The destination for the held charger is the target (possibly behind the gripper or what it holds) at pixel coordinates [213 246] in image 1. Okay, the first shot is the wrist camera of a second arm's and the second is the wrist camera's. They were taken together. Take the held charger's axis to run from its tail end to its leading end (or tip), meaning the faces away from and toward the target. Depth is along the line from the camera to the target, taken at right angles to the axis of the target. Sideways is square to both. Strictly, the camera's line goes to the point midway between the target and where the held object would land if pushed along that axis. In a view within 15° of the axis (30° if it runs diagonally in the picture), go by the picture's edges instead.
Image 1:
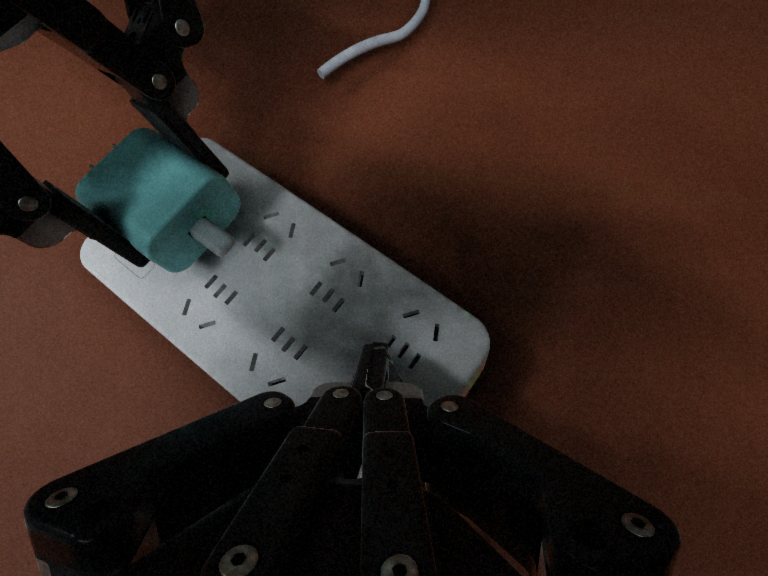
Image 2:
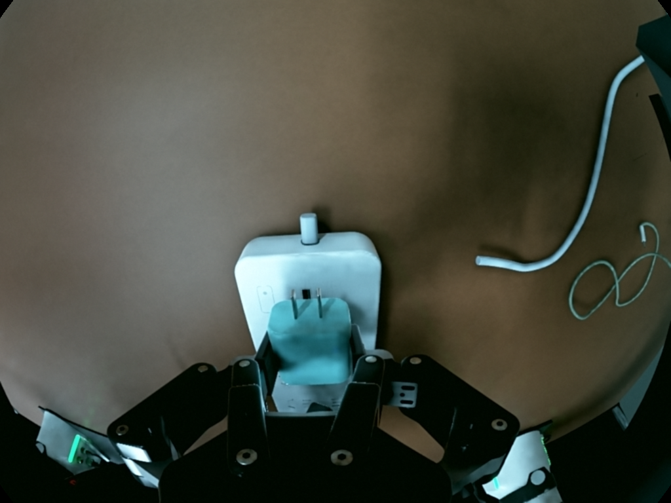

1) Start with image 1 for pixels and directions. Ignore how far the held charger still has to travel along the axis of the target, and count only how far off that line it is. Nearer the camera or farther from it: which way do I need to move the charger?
Nearer the camera.
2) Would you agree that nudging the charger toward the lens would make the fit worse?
No
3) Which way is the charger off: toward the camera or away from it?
Away from the camera, 13.9 mm.
